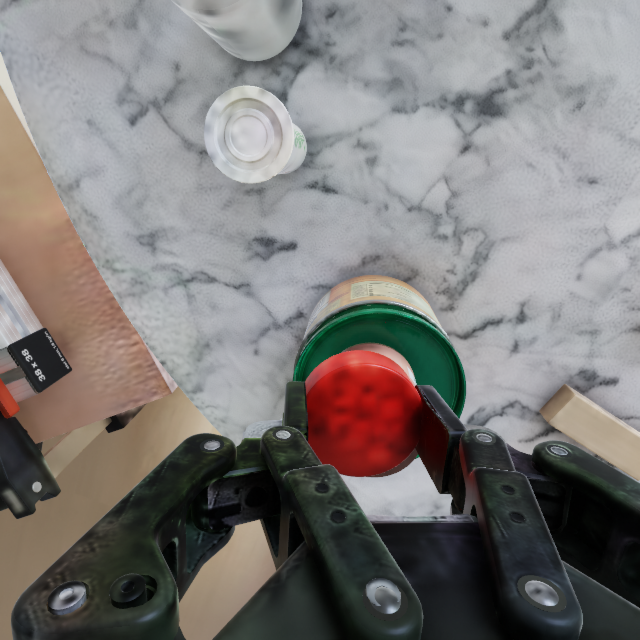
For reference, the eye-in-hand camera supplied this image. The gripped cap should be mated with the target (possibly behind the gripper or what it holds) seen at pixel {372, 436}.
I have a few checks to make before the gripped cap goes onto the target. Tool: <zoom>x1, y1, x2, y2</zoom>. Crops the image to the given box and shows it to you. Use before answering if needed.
<zoom>230, 280, 540, 590</zoom>
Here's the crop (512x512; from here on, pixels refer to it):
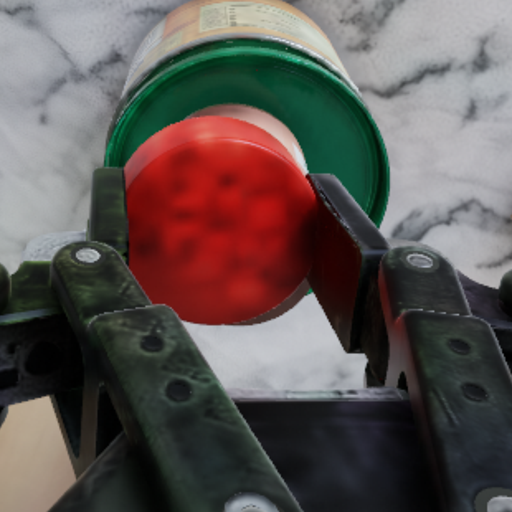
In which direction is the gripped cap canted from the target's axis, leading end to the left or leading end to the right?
left
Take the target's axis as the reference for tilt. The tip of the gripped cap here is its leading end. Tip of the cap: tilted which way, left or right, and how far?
7° to the left
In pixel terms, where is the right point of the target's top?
(320, 257)
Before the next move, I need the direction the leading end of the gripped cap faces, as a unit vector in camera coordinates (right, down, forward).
[-0.05, -0.26, 0.96]
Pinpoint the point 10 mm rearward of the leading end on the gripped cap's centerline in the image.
(216, 227)
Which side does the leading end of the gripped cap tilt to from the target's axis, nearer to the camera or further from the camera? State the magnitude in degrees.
3° further
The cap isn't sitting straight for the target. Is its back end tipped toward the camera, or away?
Toward
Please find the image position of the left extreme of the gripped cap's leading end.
(113, 214)
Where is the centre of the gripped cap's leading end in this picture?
(210, 206)
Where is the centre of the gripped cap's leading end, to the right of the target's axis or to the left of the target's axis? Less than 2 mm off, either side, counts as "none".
left
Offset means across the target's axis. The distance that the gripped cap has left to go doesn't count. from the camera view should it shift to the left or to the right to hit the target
to the right
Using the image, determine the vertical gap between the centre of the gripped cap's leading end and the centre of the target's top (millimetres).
6
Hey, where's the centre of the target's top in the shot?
(236, 257)
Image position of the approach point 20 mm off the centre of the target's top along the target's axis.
(239, 309)
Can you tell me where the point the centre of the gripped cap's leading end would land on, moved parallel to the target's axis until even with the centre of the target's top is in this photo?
(210, 194)
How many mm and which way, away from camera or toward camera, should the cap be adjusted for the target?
17 mm away from the camera.
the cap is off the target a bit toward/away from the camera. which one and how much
toward, 17 mm
